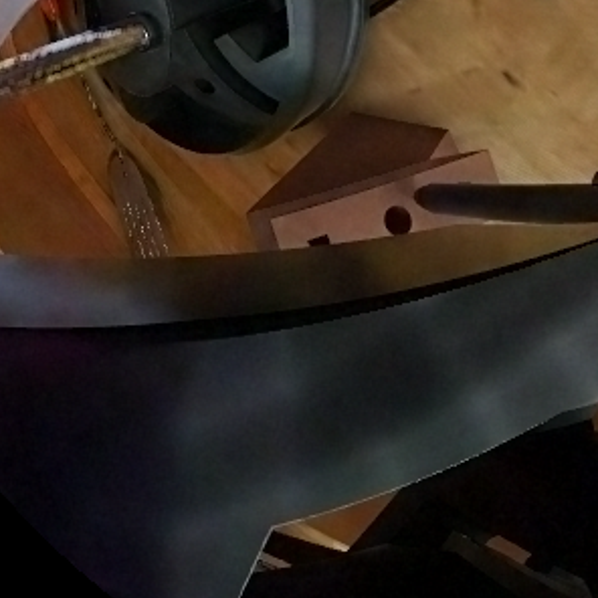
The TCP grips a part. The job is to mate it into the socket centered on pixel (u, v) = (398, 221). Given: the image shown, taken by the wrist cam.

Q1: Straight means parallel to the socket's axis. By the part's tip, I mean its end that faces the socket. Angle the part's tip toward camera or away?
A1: away
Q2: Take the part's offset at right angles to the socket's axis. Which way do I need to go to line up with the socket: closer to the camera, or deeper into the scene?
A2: Closer to the camera.
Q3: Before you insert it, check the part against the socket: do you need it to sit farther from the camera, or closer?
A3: Closer
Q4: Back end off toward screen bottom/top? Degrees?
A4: Toward screen bottom, 4°
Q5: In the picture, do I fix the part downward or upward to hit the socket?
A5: Fix it downward in the picture.
